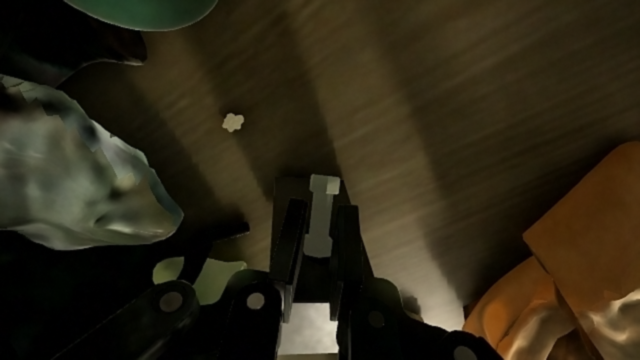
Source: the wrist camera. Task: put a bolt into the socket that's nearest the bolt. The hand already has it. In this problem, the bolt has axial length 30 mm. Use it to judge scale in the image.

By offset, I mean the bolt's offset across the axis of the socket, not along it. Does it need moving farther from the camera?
Yes.

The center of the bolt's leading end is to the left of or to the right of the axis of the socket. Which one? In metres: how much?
0.0014 m left

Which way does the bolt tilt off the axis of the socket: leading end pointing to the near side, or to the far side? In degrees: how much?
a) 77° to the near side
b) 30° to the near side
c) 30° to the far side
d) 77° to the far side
b

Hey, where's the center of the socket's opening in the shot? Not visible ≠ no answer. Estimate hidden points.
[320, 253]

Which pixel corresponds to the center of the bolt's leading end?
[316, 253]

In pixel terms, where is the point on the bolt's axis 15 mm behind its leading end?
[321, 214]

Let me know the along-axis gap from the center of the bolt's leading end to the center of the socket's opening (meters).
0.0033

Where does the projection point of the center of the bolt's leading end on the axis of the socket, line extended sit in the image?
[321, 247]

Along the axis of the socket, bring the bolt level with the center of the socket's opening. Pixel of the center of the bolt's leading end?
[315, 259]

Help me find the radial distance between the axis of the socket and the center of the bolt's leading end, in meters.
0.0039
